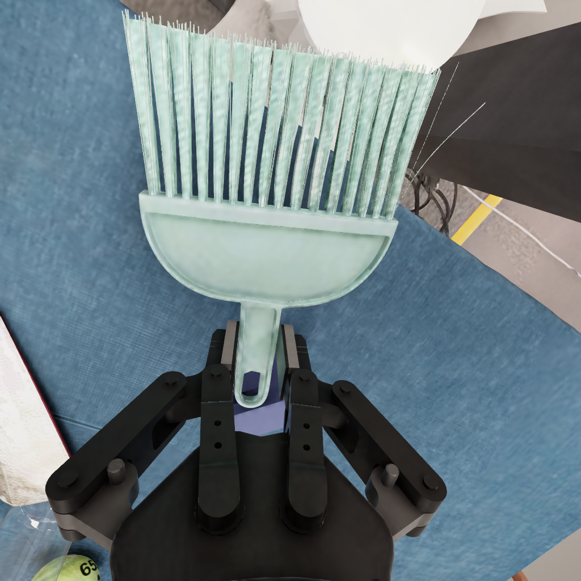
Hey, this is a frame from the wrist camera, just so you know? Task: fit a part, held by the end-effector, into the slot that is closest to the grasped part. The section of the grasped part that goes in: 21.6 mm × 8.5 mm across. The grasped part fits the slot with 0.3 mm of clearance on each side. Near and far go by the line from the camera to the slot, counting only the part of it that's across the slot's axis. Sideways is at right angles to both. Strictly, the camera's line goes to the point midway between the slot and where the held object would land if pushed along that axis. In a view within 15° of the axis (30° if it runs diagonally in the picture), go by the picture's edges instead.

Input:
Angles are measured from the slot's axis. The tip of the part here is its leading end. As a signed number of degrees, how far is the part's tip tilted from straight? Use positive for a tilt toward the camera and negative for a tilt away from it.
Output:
-10°
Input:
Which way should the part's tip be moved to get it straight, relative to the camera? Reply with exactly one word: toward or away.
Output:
toward
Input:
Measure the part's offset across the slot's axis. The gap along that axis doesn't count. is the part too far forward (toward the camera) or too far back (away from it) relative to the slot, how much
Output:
too far forward, 10.4 mm
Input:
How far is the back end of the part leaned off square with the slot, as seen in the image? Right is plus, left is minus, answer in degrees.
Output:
21°
